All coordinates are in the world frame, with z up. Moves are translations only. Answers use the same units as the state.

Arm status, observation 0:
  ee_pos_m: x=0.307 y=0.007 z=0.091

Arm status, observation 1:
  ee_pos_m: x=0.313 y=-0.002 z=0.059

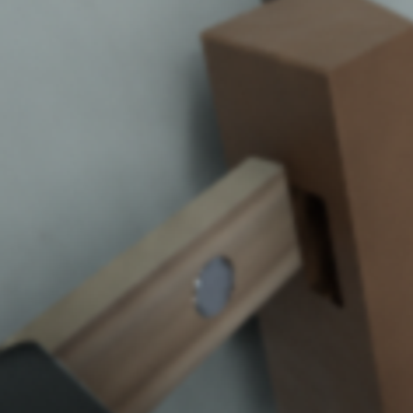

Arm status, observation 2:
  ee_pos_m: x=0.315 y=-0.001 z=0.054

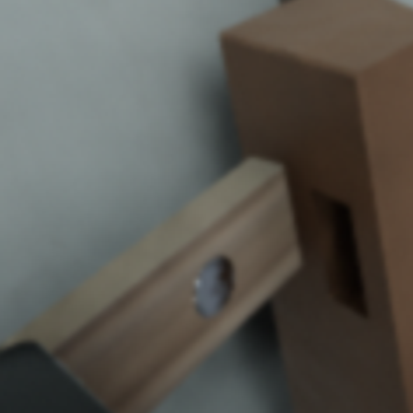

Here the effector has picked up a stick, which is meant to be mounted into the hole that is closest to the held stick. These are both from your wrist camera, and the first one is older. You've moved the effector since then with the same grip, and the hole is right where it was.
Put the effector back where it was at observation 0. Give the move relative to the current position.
x=-0.008 y=0.008 z=0.037
